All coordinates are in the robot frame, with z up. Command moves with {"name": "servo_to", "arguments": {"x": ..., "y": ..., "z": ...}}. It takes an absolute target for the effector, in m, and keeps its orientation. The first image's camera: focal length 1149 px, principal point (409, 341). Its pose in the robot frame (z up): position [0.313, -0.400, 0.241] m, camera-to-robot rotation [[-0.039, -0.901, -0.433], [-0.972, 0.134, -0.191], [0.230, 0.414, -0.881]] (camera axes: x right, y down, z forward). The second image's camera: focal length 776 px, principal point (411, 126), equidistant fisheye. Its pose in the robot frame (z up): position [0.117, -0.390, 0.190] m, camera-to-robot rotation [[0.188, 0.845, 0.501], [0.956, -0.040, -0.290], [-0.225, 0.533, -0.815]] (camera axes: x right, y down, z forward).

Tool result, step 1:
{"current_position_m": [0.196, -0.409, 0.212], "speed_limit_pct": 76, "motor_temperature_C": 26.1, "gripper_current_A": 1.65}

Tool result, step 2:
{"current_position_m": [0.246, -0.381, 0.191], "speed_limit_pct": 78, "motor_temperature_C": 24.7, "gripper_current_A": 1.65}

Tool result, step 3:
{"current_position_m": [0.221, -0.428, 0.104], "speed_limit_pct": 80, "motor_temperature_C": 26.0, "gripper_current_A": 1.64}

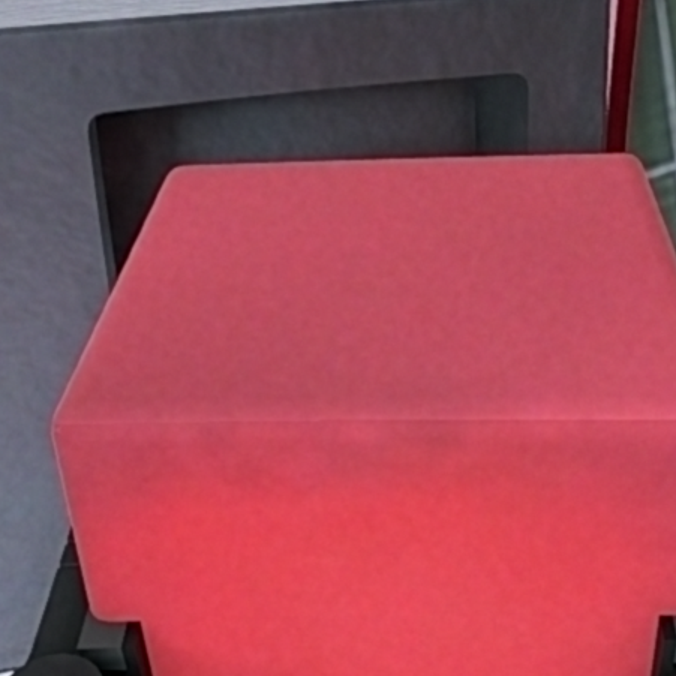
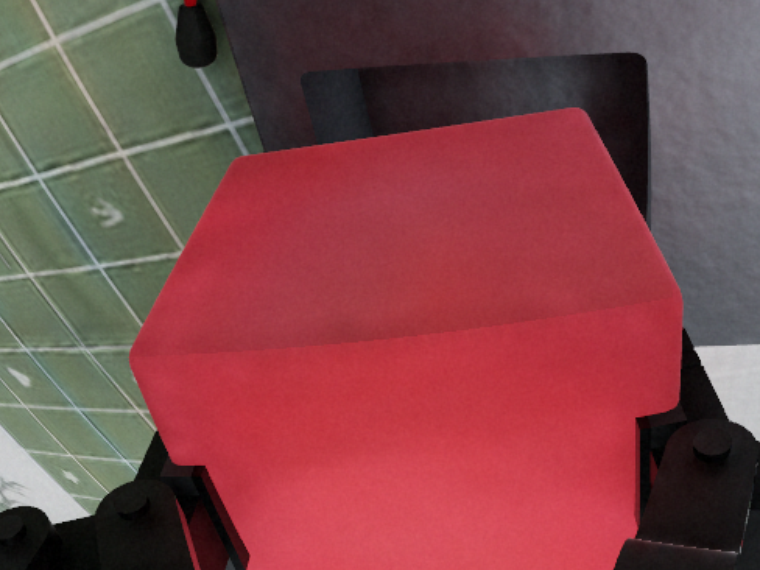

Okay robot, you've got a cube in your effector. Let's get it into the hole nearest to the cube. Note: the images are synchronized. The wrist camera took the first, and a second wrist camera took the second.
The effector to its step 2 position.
{"name": "servo_to", "arguments": {"x": 0.246, "y": -0.381, "z": 0.191}}
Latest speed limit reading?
80%
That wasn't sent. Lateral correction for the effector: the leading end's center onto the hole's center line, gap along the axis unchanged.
{"name": "servo_to", "arguments": {"x": 0.221, "y": -0.419, "z": 0.104}}
